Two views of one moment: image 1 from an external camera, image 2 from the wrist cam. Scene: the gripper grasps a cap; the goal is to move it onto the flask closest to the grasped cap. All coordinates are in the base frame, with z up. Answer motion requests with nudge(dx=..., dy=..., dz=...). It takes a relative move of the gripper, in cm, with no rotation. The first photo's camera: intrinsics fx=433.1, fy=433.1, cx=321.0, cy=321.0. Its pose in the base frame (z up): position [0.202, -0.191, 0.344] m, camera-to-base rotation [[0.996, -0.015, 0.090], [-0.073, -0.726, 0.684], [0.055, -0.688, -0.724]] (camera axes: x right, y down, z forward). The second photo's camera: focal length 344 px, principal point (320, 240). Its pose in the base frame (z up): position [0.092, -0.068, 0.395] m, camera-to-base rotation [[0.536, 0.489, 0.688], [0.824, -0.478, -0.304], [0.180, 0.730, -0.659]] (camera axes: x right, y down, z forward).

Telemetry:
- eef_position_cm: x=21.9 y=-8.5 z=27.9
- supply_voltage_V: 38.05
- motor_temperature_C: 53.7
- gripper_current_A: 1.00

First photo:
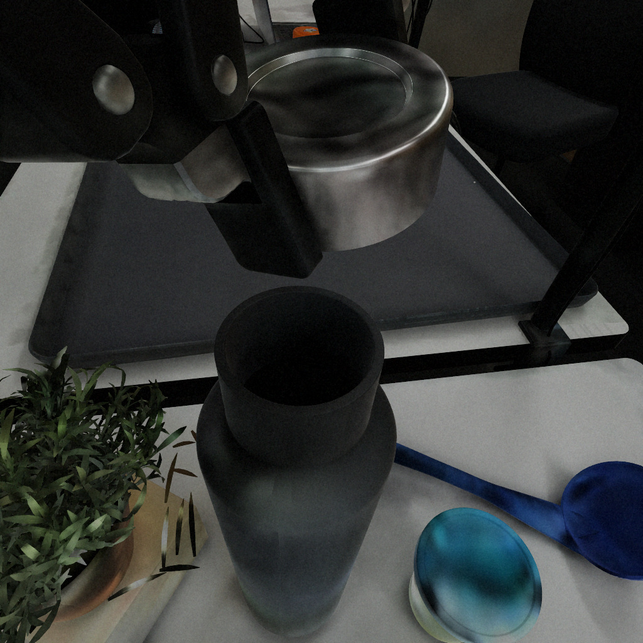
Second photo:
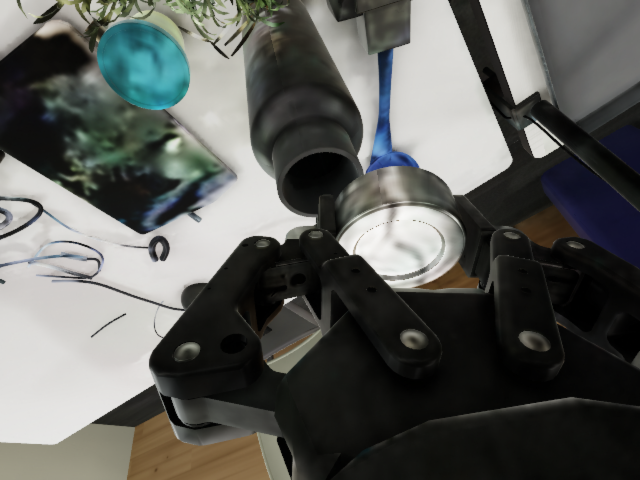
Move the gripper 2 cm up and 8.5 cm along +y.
nudge(dx=0.0, dy=8.5, dz=2.0)
